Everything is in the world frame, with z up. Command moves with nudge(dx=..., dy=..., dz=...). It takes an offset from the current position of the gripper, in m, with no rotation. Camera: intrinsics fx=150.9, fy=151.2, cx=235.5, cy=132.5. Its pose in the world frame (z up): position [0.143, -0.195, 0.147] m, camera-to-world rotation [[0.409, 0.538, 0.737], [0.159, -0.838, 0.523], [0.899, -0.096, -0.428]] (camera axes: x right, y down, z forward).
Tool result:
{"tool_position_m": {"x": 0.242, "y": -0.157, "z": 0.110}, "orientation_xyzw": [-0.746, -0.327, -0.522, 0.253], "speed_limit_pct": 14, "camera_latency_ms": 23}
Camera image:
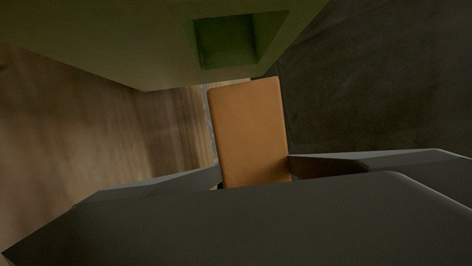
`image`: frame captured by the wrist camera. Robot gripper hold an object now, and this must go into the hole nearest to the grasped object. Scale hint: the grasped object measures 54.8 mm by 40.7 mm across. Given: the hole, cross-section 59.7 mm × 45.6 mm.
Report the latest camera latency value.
23 ms

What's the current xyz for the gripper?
{"x": 0.242, "y": -0.157, "z": 0.110}
